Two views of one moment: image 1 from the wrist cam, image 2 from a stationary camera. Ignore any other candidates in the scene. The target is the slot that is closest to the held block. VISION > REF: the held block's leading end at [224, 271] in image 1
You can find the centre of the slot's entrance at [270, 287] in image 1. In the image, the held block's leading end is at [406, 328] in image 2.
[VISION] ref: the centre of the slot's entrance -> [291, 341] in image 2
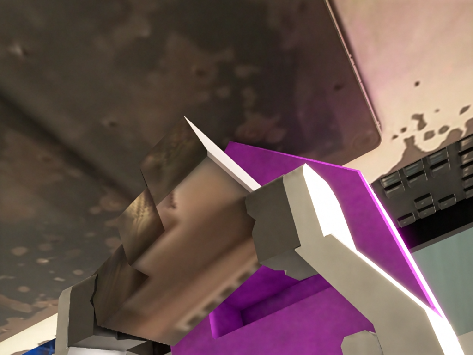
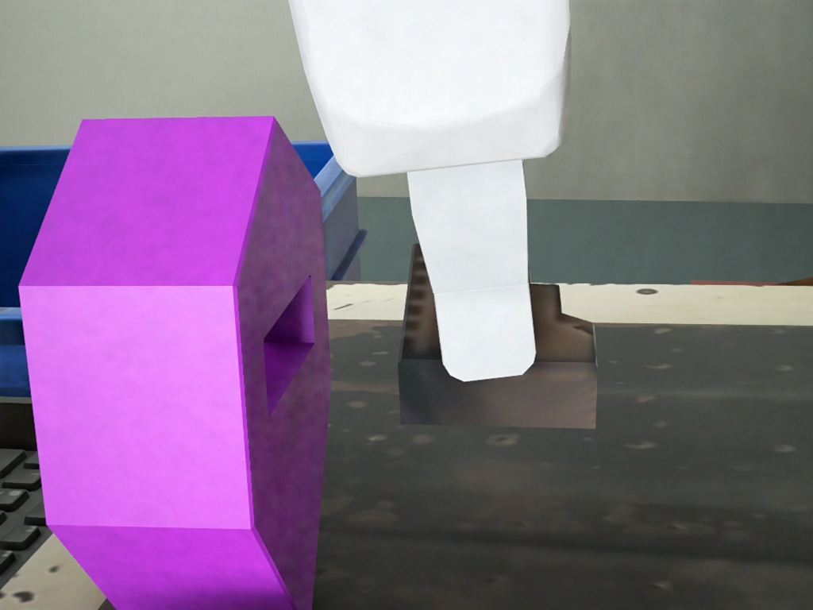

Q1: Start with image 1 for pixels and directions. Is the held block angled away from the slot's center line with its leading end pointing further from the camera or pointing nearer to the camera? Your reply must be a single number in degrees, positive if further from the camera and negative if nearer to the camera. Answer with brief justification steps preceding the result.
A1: Leading end at [224, 271]
30 mm back along its center line: [149, 231]
If it were straight, that would be at [154, 229]
The difference has a component of 4.1 px further from the camera
At about 2.71 px/mm, that's 4.1 / 2.71 = 1.5 mm
Its rear end leans asin(1.5 / 30) = 3° that way, so its leading end points nearer to the camera
Final answer: -3
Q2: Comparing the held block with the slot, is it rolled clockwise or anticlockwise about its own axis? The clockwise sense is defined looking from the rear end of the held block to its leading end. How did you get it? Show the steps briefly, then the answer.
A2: Across its leading end, its midline runs from [165, 325] to [286, 213]
Matched to the slot, that would run from [162, 305] to [295, 231]
So it's rolled about 16° anticlockwise
Final answer: anticlockwise
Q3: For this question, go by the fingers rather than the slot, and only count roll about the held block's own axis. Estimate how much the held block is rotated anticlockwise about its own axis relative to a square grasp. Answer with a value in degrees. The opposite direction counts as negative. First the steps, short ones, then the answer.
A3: Across its leading end, its midline runs from [165, 325] to [286, 213]
Square in the fingers, that would run from [161, 298] to [297, 238]
So it's rolled about 21° anticlockwise
Final answer: 21
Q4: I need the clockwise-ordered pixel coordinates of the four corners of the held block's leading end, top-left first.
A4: [158, 303], [272, 196], [300, 232], [173, 348]
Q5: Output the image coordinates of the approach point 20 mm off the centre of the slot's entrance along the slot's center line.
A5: [238, 267]
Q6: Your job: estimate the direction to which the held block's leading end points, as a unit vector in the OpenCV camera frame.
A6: [0.58, 0.47, 0.67]
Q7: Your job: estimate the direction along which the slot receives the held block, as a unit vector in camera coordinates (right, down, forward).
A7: [0.52, 0.48, 0.70]
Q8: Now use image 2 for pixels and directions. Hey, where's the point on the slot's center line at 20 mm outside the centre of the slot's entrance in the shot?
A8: [380, 341]
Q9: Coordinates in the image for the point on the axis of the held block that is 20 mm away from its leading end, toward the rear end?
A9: [498, 328]
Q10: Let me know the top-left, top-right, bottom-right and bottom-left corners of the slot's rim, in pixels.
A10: [310, 273], [314, 342], [268, 418], [263, 339]
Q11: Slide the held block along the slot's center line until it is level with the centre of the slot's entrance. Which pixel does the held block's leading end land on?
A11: [292, 328]
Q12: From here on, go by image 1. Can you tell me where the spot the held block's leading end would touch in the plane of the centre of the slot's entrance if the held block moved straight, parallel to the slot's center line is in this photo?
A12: [266, 296]
